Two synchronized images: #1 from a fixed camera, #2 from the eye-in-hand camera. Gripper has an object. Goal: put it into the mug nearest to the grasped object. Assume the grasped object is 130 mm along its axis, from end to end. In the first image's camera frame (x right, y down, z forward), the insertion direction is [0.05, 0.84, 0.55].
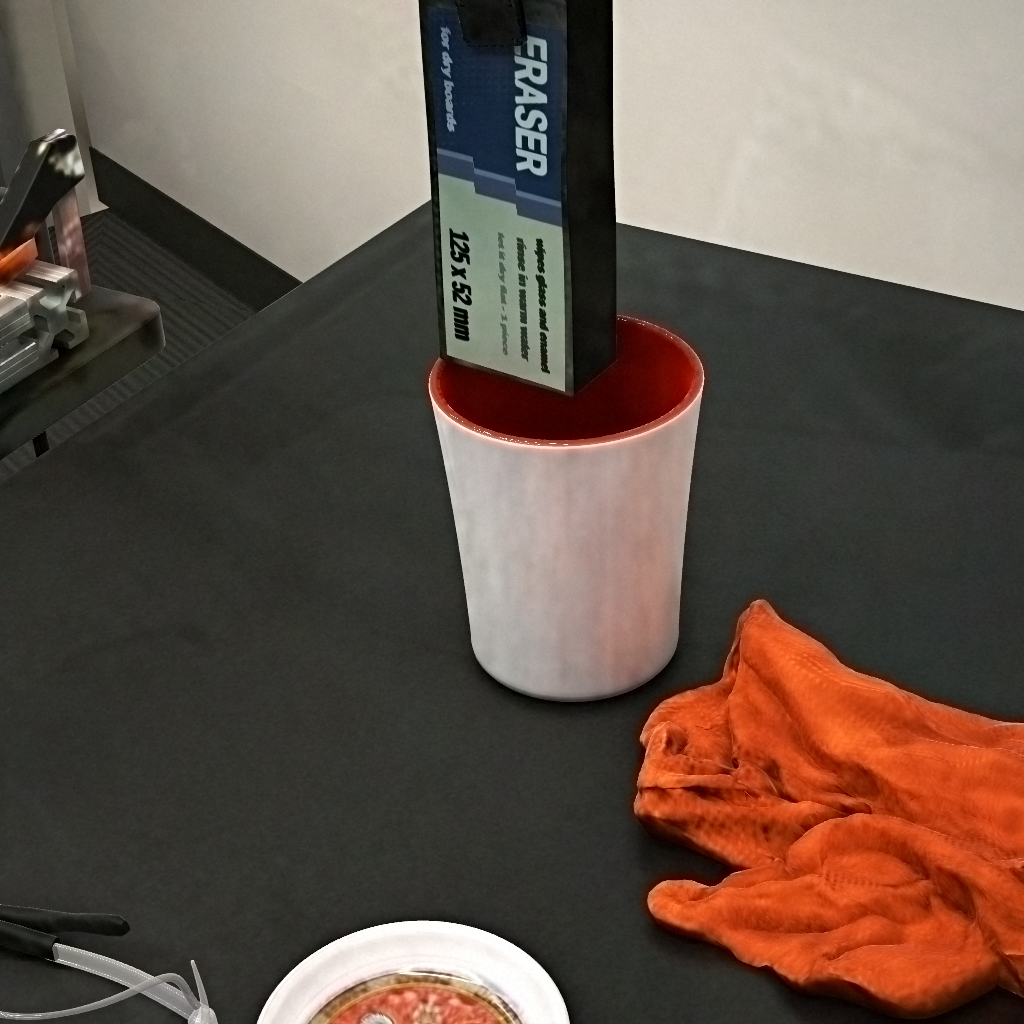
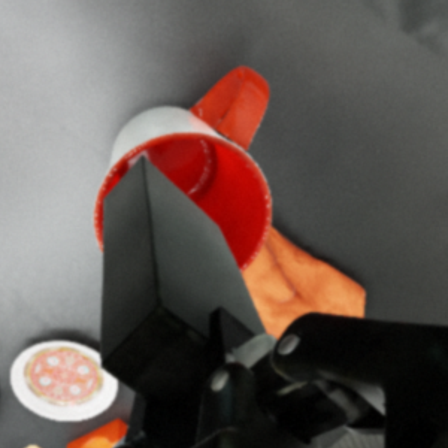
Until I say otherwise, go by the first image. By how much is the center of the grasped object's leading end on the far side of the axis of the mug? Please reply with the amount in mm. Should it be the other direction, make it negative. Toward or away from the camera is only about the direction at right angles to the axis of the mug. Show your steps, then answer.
The first image: leading end at [527, 359], mug at [565, 373]
The second image: leading end at [161, 211], mug at [184, 220]
Let g be the gap along the axis, d the offset away from the first image's camera, and s the offset to the right in the first image
s ≈ -12.5 mm
In the first image it looks 4.8 mm out along the axis: 0.87 g + 0.49 d + 0.01 s = 4.8
In the second image it looks -7.5 mm out along the axis: 0.41 g - 0.82 d + 0.4 s = -7.5
Solving: g = 3.1 mm, d = 4.6 mm
Answer: 4.6
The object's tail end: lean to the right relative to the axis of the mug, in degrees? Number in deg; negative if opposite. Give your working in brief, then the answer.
Leading end at [527, 359]
50 mm back along its center line: [521, 220]
If it were straight, that would be at [520, 220]
The difference has a component of 1.2 px to the right
At about 3.17 px/mm, that's 1.2 / 3.17 = 0.4 mm
Its tail end leans asin(0.4 / 50) = 0° that way
Answer: 0
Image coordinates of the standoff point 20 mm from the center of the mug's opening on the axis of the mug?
[563, 318]
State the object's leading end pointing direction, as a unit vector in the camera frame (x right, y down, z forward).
[0.04, 0.83, 0.55]
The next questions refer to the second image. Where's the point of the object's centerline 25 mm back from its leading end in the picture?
[166, 232]
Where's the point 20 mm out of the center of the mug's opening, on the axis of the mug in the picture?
[189, 237]
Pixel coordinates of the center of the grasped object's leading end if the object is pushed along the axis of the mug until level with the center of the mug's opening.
[161, 209]
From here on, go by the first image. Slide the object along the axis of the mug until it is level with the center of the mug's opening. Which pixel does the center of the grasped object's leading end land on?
[527, 368]
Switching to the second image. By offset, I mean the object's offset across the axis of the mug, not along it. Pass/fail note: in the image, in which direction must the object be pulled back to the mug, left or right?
Right
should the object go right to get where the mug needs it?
yes
